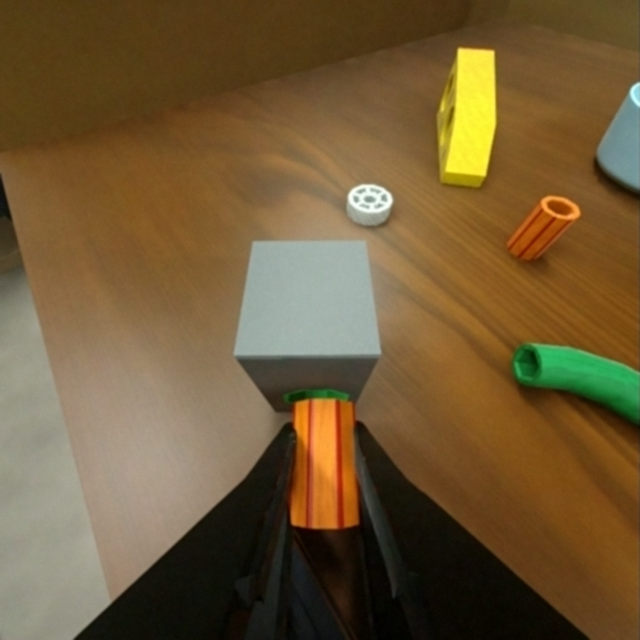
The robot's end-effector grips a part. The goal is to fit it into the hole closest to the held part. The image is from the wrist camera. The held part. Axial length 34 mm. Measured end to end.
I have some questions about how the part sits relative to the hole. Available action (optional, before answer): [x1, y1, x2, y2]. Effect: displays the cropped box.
[230, 300, 470, 540]
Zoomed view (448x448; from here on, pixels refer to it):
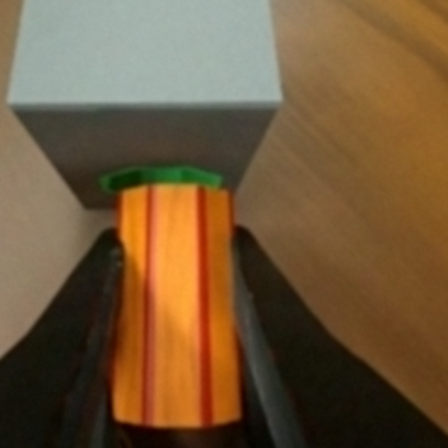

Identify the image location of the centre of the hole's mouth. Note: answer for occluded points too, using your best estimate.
(160, 184)

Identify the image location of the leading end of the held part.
(175, 195)

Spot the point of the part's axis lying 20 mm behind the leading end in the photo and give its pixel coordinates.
(175, 313)

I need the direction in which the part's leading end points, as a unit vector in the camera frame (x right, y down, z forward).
[0.00, -0.88, 0.47]

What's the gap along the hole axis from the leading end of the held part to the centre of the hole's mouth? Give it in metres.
0.0048 m

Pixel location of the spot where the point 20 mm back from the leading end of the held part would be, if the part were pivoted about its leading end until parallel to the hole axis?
(177, 313)

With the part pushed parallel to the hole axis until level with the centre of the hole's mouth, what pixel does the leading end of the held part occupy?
(175, 170)

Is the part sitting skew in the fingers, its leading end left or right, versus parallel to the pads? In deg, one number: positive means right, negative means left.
0.5

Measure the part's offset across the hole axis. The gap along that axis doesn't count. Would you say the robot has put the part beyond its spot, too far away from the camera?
No

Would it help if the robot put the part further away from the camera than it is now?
Yes

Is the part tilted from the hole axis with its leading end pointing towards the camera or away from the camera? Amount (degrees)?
2.3 degrees towards

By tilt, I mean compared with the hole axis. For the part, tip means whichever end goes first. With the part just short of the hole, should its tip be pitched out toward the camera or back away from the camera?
Back away from the camera
